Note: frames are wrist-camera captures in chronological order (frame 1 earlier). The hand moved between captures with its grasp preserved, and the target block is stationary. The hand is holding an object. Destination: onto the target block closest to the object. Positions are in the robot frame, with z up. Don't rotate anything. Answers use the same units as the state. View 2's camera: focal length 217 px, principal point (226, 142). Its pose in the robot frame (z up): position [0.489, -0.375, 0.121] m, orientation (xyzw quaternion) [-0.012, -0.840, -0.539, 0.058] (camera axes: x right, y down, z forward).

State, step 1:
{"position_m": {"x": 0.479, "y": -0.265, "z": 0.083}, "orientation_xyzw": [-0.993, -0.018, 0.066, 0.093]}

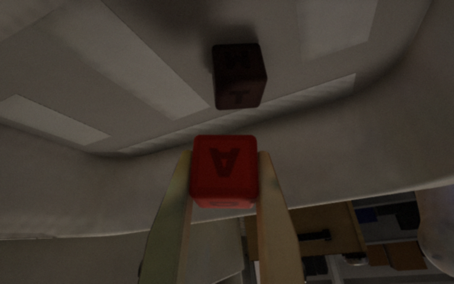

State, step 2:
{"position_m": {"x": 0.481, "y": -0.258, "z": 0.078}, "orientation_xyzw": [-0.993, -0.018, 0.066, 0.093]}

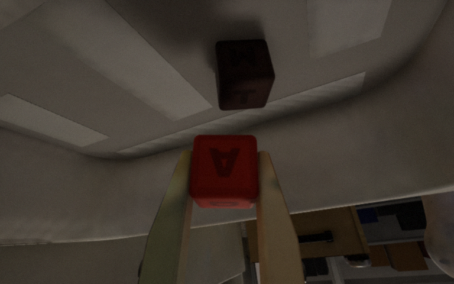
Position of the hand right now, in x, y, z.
{"x": 0.481, "y": -0.258, "z": 0.078}
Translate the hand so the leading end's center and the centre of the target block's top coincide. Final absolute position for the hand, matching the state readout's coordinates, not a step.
{"x": 0.465, "y": -0.262, "z": 0.046}
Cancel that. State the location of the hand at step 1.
{"x": 0.479, "y": -0.265, "z": 0.083}
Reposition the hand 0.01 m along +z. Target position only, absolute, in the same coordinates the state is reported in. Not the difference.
{"x": 0.481, "y": -0.258, "z": 0.088}
